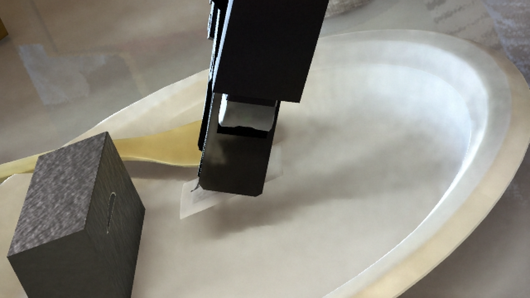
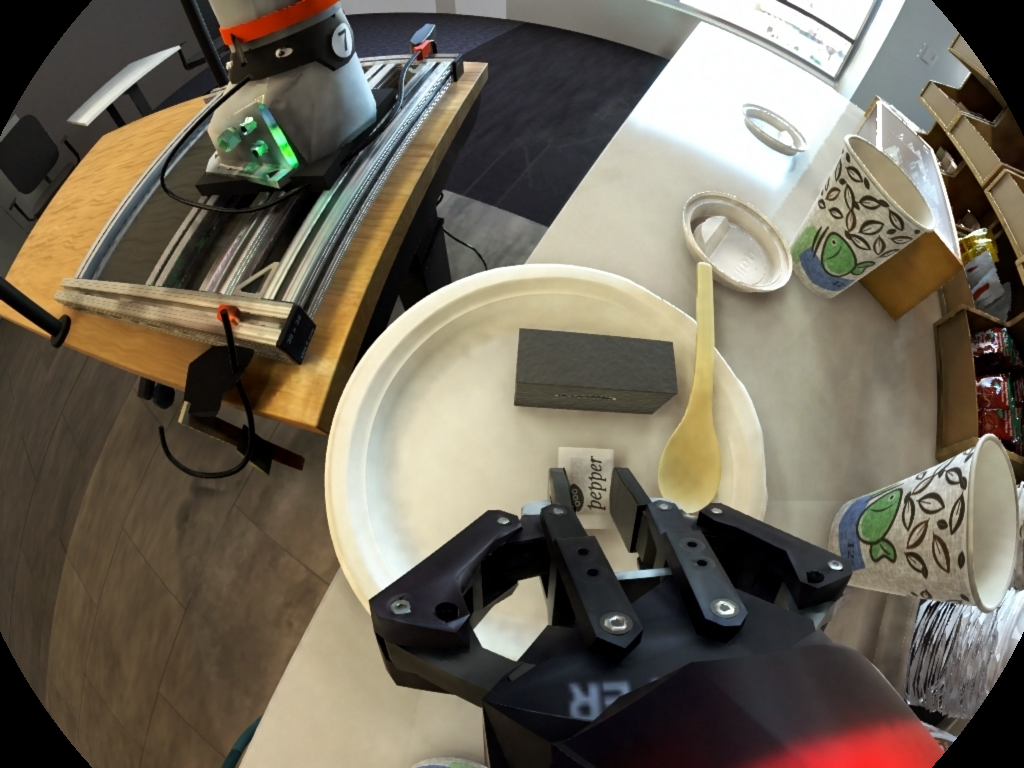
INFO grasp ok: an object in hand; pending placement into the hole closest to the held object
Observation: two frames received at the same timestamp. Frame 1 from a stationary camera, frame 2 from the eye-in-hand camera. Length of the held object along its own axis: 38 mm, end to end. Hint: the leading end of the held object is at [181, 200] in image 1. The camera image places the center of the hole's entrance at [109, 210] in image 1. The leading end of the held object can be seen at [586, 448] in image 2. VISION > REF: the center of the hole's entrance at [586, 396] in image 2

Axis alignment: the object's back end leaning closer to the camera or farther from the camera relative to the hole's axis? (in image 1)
Closer
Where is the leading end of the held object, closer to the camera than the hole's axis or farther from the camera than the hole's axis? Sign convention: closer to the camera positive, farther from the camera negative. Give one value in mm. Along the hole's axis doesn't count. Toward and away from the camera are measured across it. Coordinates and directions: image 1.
-4.0
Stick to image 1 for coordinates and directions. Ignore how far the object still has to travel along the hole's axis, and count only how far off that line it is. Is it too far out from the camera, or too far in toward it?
Too far out from the camera, 4.0 mm.
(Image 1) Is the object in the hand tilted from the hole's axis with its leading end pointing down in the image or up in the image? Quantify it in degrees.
Down, 4°
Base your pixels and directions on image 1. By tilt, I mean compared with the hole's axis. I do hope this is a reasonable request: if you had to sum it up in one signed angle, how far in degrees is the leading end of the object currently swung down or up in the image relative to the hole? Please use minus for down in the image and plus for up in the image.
-4°
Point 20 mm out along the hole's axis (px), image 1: [164, 190]
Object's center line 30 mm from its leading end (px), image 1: [261, 165]
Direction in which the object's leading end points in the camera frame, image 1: [-0.90, 0.39, 0.19]
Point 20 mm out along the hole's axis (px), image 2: [585, 437]
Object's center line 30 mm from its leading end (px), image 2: [585, 511]
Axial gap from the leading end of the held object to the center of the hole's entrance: 23.6 mm
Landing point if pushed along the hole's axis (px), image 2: [587, 400]
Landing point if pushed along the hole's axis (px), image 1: [117, 222]
